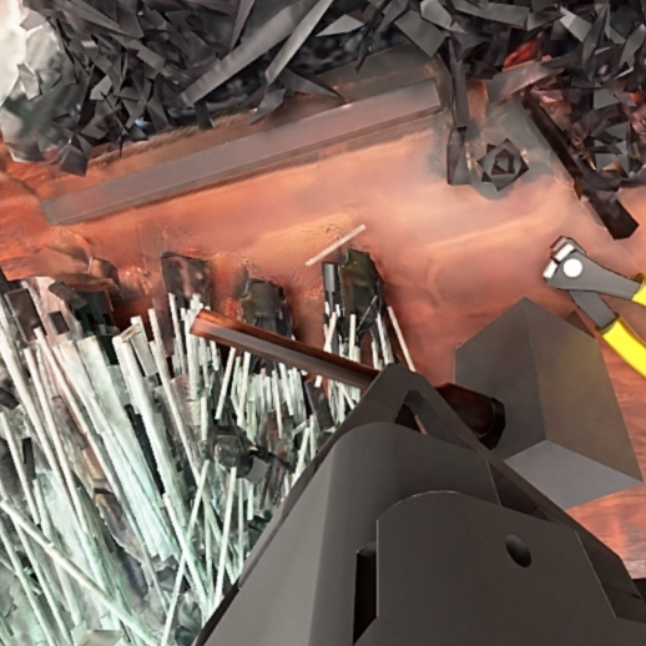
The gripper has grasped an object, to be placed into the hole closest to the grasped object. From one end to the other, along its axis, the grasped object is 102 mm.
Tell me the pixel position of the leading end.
(485, 418)
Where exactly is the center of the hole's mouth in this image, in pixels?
(487, 424)
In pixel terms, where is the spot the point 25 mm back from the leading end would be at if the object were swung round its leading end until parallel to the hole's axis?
(431, 395)
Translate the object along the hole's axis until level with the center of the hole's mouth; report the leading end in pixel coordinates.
(488, 419)
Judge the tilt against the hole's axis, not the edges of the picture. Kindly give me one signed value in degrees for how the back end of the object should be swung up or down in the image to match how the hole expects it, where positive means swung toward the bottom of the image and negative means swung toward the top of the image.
-4°
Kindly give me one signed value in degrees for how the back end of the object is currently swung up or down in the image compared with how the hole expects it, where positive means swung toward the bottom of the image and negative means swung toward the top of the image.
+4°
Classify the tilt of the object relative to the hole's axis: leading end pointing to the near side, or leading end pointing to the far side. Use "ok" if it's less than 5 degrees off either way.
ok
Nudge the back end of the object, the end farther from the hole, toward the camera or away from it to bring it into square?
Toward the camera
